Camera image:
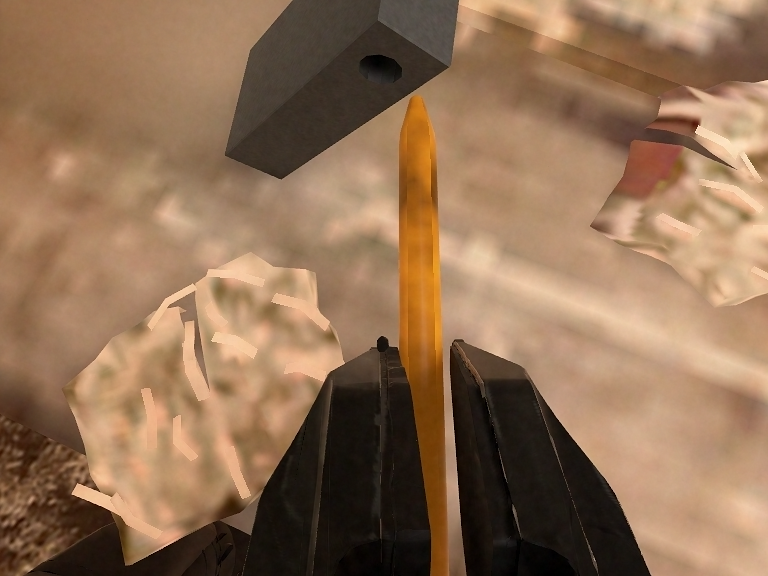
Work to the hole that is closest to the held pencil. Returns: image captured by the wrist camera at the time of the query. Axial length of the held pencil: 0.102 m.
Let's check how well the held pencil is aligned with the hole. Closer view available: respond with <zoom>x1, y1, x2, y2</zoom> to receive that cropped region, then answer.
<zoom>290, 10, 500, 220</zoom>
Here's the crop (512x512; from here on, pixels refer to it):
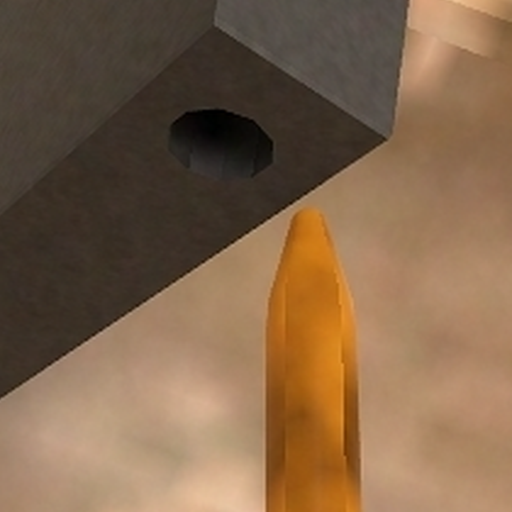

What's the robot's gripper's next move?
Tilt the held pencil's rear end 7° left and 4° to the far side, pivoting on its leading end. Shift the held pencil 8.7 mm left and 2.8 mm to the far side. Then slide it straight in.
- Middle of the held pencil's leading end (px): (308, 212)
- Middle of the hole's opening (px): (220, 145)
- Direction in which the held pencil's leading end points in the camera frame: [0.01, -0.94, 0.34]
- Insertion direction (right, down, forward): [0.14, -0.95, 0.29]
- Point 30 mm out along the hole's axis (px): (170, 442)
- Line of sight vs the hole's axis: 53°
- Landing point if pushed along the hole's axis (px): (318, 142)
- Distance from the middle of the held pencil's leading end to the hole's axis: 9.1 mm
